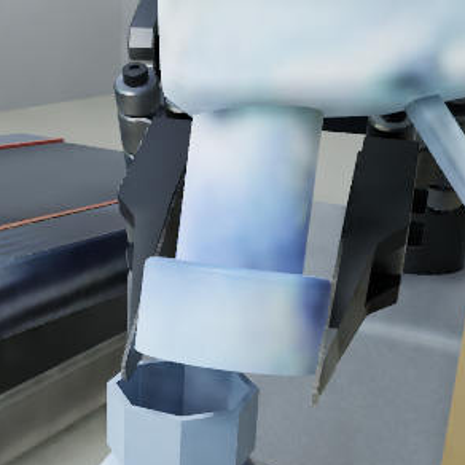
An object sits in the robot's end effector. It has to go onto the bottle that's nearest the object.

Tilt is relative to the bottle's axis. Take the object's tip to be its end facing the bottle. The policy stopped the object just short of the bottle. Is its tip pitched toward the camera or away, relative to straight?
Its tip is pitched toward the camera.

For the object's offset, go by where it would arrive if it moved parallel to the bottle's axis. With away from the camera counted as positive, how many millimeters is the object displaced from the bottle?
-2 mm

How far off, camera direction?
2 mm too close to the camera.

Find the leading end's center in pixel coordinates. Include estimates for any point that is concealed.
(227, 358)

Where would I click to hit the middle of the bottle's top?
(183, 385)

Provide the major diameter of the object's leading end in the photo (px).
186 px

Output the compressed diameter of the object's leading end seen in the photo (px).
21 px

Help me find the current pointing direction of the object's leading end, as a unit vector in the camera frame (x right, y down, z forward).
[-0.12, 0.99, 0.07]

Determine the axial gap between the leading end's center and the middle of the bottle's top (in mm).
7 mm

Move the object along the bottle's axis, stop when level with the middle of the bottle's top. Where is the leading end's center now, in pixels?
(225, 393)
